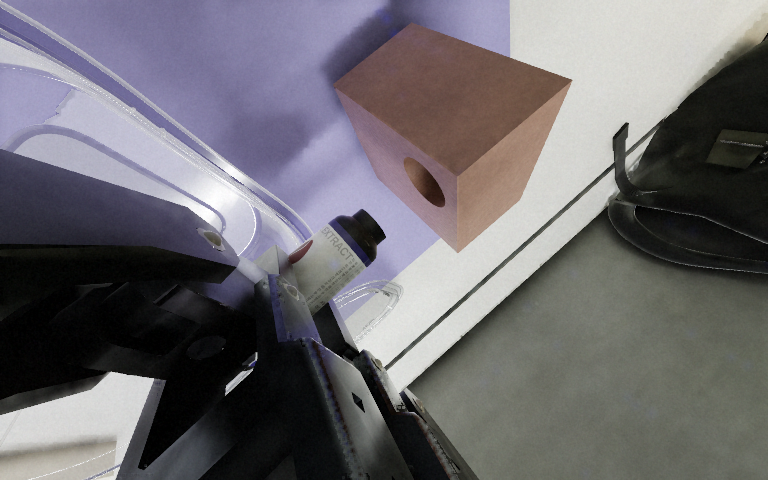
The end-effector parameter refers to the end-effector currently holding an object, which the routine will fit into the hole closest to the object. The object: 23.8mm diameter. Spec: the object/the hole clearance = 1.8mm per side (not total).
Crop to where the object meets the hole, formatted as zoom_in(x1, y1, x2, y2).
zoom_in(250, 100, 510, 360)
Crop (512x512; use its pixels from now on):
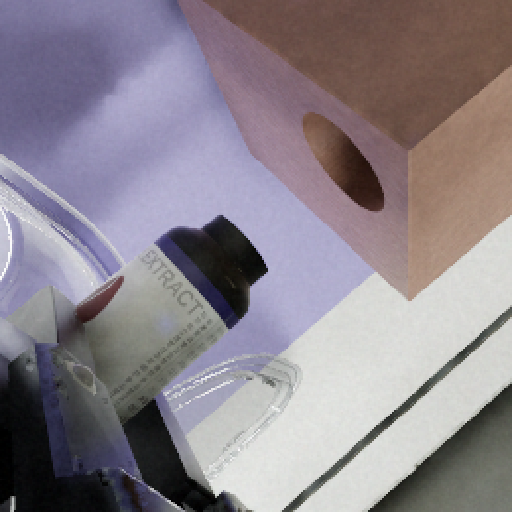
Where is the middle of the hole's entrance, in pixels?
x=341, y=164
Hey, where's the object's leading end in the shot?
x=242, y=243
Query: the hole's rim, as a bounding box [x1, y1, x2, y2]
[302, 112, 384, 211]
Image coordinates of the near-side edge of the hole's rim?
x=359, y=149
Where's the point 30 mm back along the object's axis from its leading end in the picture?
x=130, y=338
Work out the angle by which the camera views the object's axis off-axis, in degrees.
79°
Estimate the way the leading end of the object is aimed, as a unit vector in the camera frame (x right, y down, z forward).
[0.74, -0.65, 0.17]
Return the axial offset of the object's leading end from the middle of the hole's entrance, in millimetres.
29.1 mm
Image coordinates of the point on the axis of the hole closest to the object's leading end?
x=243, y=246
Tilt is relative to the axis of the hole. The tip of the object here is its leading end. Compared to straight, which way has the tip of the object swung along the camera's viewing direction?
Away from the camera
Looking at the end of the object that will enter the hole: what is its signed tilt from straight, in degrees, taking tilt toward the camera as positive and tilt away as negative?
-7°
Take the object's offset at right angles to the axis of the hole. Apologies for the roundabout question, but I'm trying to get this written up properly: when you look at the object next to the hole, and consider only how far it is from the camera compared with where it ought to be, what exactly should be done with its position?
Move it farther from the camera
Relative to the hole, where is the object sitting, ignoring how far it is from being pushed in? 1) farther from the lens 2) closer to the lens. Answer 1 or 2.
2
